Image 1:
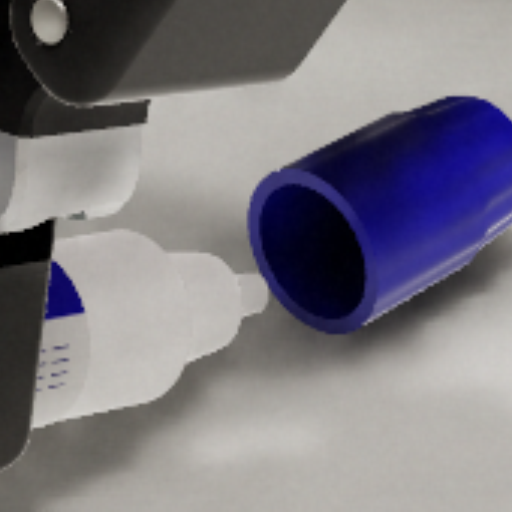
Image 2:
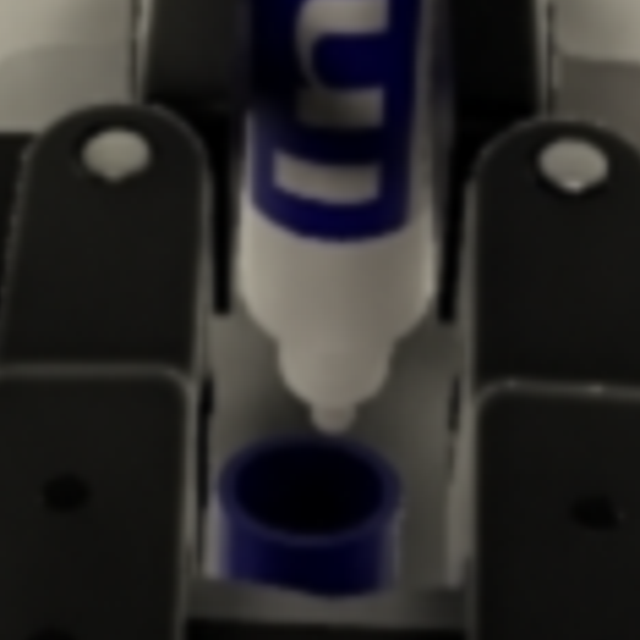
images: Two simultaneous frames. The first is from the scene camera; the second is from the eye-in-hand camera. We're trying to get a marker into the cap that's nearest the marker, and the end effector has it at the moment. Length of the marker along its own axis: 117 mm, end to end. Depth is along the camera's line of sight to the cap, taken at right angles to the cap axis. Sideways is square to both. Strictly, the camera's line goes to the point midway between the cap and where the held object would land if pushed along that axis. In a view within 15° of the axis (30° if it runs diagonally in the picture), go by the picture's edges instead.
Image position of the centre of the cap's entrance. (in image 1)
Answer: [312, 251]

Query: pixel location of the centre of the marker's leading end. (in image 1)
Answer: [254, 292]

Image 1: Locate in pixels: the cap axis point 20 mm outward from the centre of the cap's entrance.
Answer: [175, 327]

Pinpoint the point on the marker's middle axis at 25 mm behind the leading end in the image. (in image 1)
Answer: [81, 325]

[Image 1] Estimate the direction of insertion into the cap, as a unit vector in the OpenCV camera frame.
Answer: [0.64, -0.33, 0.70]

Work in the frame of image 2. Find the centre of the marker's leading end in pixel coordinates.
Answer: [332, 417]

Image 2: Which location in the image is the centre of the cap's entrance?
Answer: [308, 488]

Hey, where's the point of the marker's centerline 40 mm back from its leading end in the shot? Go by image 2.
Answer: [342, 108]

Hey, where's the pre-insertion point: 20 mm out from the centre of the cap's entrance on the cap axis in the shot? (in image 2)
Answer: [314, 311]

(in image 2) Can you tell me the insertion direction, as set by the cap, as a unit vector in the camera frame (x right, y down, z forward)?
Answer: [-0.02, 0.92, 0.39]

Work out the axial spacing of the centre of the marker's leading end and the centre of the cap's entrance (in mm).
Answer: 6.6 mm

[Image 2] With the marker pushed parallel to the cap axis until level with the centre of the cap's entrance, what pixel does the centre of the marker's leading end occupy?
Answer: [330, 473]

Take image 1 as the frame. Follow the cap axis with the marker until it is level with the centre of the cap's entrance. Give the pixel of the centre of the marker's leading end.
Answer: [299, 267]

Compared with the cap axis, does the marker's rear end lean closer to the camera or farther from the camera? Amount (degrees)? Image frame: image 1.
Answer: Closer, 10°

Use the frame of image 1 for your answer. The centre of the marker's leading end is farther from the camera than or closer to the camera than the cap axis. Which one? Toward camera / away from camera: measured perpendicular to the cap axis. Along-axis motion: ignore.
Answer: Farther

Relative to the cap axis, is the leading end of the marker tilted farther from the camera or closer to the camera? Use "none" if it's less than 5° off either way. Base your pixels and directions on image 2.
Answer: Farther

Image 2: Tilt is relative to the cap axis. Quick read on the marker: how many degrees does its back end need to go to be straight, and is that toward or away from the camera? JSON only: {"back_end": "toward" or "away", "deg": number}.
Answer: {"back_end": "away", "deg": 16}

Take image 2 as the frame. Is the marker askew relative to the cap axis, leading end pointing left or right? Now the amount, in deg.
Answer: 0°
